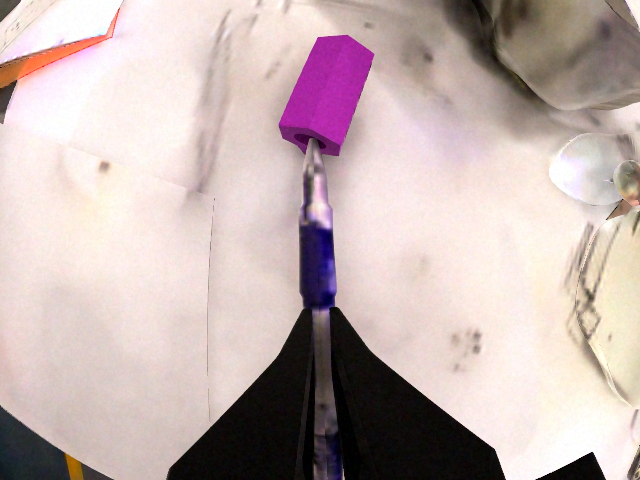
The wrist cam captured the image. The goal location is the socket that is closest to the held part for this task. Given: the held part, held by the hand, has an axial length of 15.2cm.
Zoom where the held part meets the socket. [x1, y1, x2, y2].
[200, 120, 370, 290]
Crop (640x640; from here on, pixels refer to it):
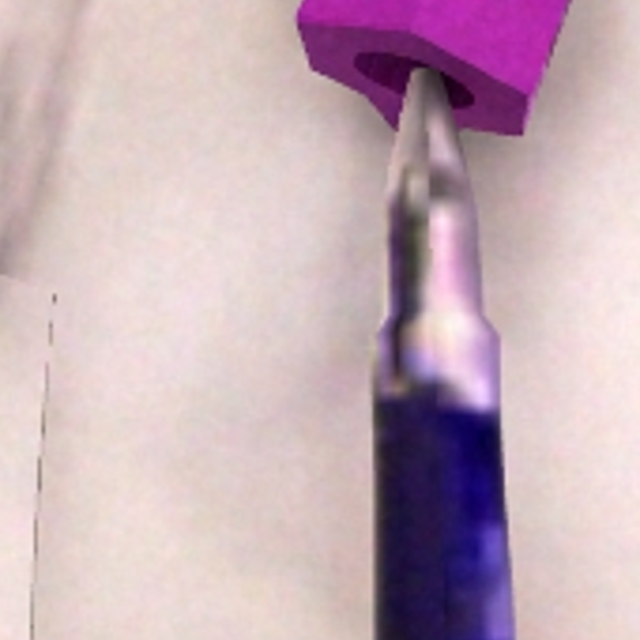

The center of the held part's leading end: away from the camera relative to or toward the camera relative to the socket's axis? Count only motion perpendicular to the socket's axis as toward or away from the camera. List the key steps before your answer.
Leading end at [425, 72], socket at [413, 81]
Gap along the axis ≈ 0.8 mm
Pushed straight in, it lands at [428, 64]
Its miss has a component of 20.6 px toward the camera
Scale that way ≈ 3.11 px/mm
Offset = 20.6 / 3.11 = 6.6 mm
Answer: toward

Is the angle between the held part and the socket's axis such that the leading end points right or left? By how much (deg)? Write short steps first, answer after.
Leading end at [425, 72]
50 mm back along its center line: [446, 594]
If it were straight, that would be at [248, 563]
The difference has a component of 195.5 px right
At about 10.75 px/mm, that's 195.5 / 10.75 = 18.2 mm
Its back end leans asin(18.2 / 50) = 21° that way, so its leading end points left
Answer: left, 21°
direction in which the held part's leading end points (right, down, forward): [-0.04, -1.00, 0.03]
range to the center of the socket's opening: 12.3 cm
